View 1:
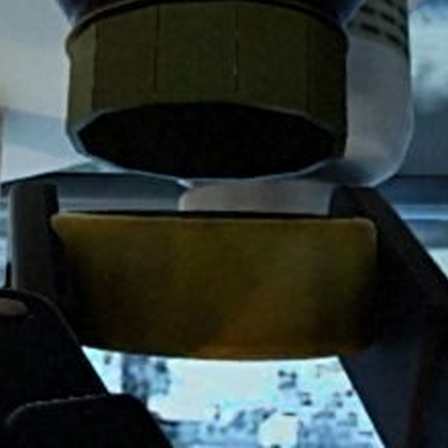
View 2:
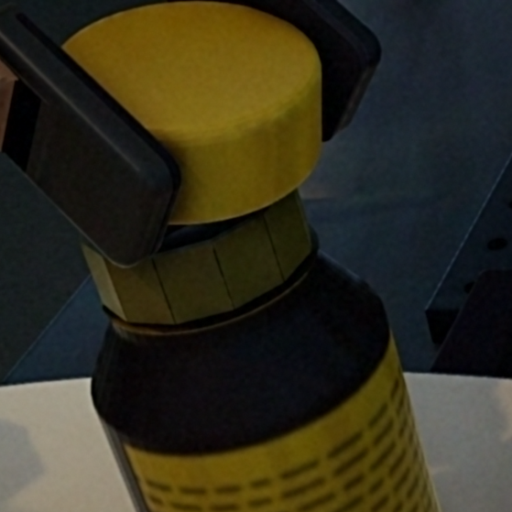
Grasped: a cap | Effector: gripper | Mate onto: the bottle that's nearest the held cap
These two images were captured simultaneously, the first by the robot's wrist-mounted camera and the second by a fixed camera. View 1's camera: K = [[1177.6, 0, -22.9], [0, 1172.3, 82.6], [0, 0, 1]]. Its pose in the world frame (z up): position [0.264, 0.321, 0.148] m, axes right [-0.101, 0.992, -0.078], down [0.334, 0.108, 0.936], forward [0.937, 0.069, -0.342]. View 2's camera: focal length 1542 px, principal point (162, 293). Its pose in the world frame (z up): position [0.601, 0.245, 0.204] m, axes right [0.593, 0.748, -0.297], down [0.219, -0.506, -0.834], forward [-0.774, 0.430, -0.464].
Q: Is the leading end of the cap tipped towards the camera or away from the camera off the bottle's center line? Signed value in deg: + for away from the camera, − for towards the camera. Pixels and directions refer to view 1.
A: -16
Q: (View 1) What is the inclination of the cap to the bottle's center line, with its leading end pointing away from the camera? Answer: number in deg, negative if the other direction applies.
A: -16
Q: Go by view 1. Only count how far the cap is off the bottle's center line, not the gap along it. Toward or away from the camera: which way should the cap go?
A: Toward the camera
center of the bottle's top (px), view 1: (204, 145)
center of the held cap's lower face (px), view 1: (207, 212)
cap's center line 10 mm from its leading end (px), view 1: (206, 289)
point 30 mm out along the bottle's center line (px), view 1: (201, 380)
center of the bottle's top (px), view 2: (183, 197)
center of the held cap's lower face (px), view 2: (188, 152)
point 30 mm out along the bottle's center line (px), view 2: (126, 27)
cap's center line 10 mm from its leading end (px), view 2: (184, 97)
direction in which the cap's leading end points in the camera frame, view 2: [0.07, 0.78, 0.62]
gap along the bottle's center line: 8.1 mm
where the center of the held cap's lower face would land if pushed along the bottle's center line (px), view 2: (202, 197)
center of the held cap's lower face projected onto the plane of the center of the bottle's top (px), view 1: (208, 153)
